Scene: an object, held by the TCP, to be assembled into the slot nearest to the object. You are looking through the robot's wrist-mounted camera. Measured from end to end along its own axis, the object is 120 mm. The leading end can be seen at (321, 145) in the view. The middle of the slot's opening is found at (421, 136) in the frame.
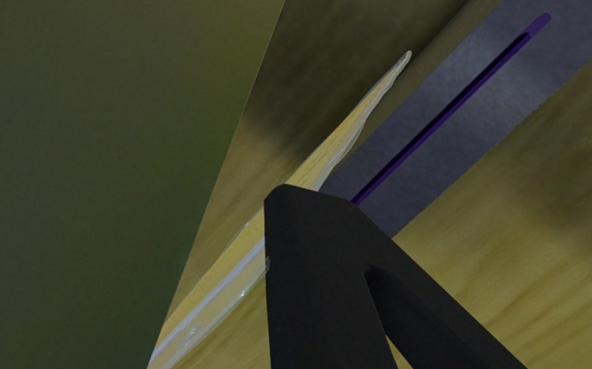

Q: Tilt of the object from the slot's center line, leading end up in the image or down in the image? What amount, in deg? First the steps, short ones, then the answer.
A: Leading end at (321, 145)
50 mm back along its center line: (261, 222)
If it were straight, that would be at (246, 207)
The difference has a component of 13.6 px down in the image
At about 4.26 px/mm, that's 13.6 / 4.26 = 3.2 mm
Its back end leans asin(3.2 / 50) = 4° that way, so its leading end points up in the image
Answer: up, 4°
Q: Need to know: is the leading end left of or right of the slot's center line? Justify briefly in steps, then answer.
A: Leading end at (321, 145), slot at (421, 136)
Gap along the axis ≈ 4.5 mm
Pushed straight in, it lands at (326, 141)
Its miss has a component of 95.1 px left
Scale that way ≈ 3.53 px/mm
Offset = 95.1 / 3.53 = 26.9 mm
Answer: left
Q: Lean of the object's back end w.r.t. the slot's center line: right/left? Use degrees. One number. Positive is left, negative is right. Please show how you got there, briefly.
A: Leading end at (321, 145)
50 mm back along its center line: (261, 222)
If it were straight, that would be at (246, 207)
The difference has a component of 15.1 px right
At about 4.24 px/mm, that's 15.1 / 4.24 = 3.6 mm
Its back end leans asin(3.6 / 50) = 4° that way, so its leading end points left
Answer: -4
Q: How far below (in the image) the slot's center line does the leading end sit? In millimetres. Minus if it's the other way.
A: 4.3
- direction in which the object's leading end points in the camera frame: [0.31, -0.34, 0.89]
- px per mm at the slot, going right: 3.7
